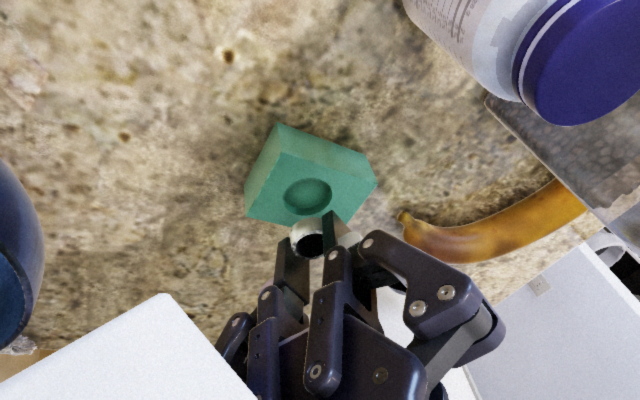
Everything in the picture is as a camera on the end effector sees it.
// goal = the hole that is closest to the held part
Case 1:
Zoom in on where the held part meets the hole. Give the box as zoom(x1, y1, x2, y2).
zoom(260, 170, 360, 270)
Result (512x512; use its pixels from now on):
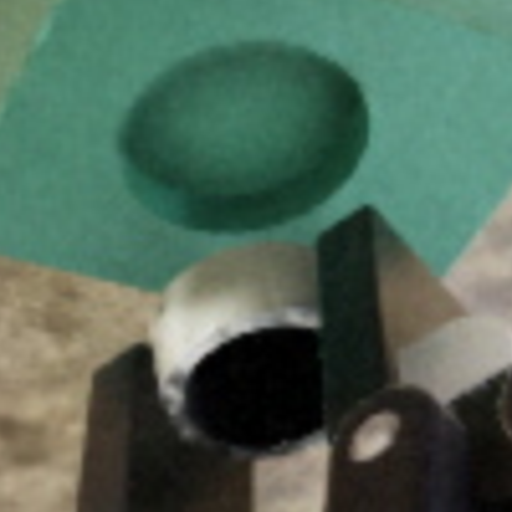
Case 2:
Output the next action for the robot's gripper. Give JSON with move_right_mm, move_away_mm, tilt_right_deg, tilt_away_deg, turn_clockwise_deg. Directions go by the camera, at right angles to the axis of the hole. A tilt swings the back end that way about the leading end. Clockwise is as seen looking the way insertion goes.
{"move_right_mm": 2.9, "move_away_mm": -7.7, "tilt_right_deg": 0, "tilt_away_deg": 1, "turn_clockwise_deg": 0}
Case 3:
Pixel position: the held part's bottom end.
(257, 316)
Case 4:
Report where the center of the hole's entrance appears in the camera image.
(244, 141)
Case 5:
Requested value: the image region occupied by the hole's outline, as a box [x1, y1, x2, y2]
[116, 41, 370, 233]
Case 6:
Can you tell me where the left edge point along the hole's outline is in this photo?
(118, 169)
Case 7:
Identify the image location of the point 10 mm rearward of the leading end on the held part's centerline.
(271, 383)
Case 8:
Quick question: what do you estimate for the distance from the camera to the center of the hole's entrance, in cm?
22.4 cm
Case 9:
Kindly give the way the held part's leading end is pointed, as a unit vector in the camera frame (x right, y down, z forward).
[-0.17, -0.66, 0.73]
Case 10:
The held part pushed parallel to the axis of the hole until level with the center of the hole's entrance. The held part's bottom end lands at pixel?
(230, 193)
